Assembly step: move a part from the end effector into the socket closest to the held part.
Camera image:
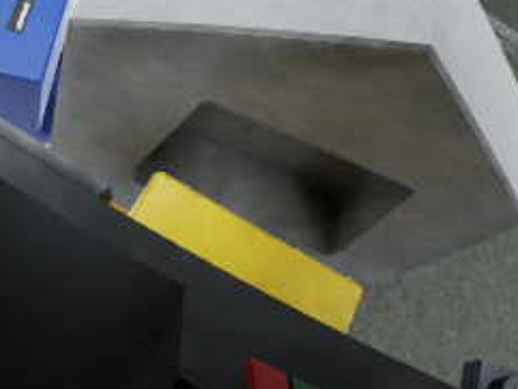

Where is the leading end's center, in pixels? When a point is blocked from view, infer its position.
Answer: (230, 249)
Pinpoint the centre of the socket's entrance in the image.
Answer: (269, 190)
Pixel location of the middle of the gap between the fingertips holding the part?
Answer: (198, 318)
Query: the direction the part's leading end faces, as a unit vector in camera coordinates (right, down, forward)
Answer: [0.41, -0.79, 0.45]
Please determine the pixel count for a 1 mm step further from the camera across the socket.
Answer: 2.1
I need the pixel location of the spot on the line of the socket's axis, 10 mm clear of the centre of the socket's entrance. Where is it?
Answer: (258, 232)
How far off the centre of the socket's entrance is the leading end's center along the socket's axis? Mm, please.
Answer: 13.8 mm
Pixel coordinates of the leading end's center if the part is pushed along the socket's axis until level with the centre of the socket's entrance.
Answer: (245, 192)
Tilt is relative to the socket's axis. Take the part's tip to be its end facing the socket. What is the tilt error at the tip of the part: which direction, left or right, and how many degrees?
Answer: Right, 10.8°
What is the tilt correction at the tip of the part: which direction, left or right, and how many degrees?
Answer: Left, 10.8°
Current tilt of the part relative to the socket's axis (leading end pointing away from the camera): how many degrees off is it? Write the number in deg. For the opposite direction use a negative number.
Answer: -3.2
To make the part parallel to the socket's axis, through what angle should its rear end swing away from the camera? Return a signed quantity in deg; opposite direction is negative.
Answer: -3.2
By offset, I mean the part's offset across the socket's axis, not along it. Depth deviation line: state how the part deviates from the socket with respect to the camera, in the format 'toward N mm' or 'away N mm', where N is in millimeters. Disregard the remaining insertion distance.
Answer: away 4.1 mm
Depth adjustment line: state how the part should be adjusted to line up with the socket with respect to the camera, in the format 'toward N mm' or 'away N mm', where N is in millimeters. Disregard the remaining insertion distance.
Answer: toward 4.1 mm
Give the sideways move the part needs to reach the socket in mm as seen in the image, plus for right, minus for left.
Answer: +4.9 mm
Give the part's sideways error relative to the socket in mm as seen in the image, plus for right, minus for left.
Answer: -4.9 mm
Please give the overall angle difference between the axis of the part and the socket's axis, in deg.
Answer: 11.3
